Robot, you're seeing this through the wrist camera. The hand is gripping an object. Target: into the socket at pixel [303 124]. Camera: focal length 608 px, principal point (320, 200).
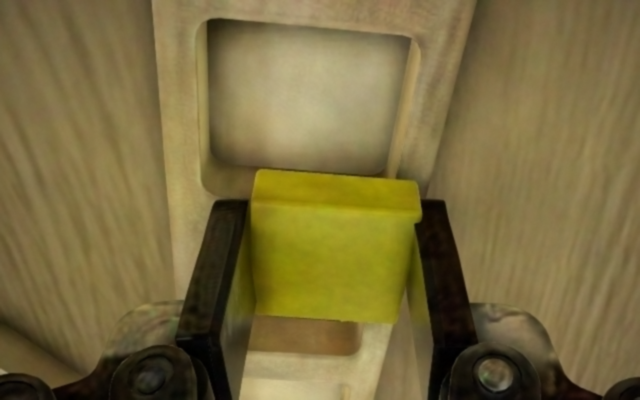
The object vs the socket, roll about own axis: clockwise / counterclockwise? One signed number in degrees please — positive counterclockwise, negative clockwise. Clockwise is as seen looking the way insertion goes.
1
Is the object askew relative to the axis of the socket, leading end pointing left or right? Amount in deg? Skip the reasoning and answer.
2 degrees right
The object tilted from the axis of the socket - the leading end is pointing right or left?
Right
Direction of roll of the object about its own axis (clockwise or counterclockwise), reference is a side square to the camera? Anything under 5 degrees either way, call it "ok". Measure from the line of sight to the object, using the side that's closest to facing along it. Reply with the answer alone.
ok
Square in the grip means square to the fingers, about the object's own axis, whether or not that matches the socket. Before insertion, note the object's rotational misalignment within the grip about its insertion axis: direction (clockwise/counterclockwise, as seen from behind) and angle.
Clockwise, 7°
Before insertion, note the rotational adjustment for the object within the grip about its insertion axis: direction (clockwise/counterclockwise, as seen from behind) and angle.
Counterclockwise, 7°
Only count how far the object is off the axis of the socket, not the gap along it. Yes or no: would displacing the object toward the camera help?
Yes
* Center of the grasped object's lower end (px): (330, 232)
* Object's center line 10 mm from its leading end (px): (330, 266)
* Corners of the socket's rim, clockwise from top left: (195, 15), (427, 37), (389, 210), (200, 195)
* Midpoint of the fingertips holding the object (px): (331, 230)
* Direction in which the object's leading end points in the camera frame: [0.03, -0.63, 0.78]
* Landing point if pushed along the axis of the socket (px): (330, 221)
